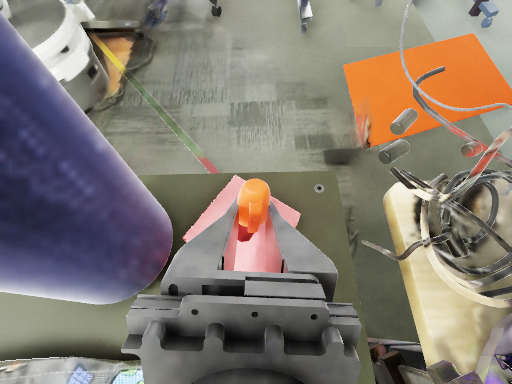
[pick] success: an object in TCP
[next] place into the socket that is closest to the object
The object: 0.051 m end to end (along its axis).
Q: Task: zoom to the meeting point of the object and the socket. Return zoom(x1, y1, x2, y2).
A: zoom(180, 160, 280, 260)
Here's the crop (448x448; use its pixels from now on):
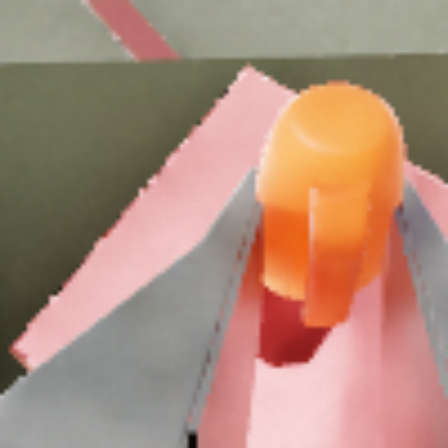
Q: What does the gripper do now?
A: Tilt the object's top 4.5° left and 2.6° away from the camera, pivoting on its lower end. Move the object 0.69 cm left and 0.24 cm toward the camera. Then slide it straight in.
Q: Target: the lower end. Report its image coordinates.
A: (320, 259)
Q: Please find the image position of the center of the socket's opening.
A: (283, 293)
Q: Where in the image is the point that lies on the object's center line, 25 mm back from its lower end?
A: (329, 201)
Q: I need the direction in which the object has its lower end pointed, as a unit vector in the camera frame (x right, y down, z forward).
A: [-0.07, 0.43, 0.90]
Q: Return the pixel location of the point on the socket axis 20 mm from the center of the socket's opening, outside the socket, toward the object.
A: (275, 248)
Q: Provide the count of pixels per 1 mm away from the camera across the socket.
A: 5.6
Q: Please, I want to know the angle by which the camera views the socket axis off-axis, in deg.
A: 20.5
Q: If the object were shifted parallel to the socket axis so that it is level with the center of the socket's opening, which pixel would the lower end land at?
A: (321, 274)
